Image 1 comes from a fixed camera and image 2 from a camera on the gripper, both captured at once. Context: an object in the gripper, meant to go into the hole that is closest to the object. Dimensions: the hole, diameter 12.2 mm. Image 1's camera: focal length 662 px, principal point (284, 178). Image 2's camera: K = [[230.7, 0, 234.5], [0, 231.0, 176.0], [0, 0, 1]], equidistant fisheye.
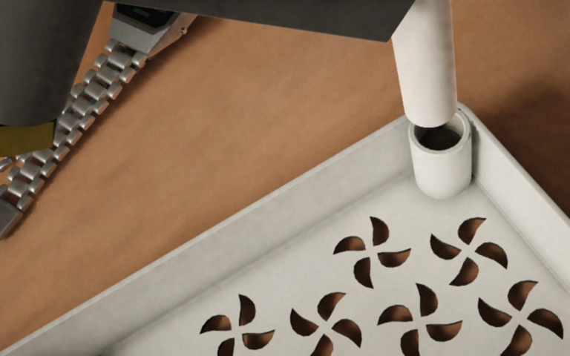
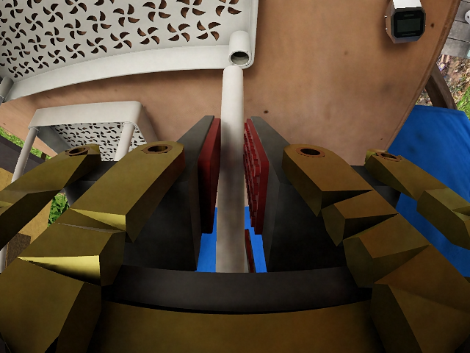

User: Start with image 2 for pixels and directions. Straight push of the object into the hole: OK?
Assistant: Not yet. Shift the object 0.41 cm right and 0.41 cm away from the camera. Then slide it straight in.
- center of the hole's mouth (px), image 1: (439, 129)
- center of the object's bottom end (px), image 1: (430, 106)
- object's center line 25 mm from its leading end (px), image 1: (422, 34)
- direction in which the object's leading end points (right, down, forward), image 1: [0.25, 0.49, 0.83]
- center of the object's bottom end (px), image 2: (233, 72)
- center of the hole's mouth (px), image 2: (239, 58)
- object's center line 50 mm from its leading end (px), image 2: (231, 141)
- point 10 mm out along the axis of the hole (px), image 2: (239, 68)
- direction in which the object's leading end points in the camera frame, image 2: [0.01, -0.93, 0.36]
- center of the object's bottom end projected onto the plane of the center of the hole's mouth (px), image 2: (234, 54)
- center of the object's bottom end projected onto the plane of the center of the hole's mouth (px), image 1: (434, 147)
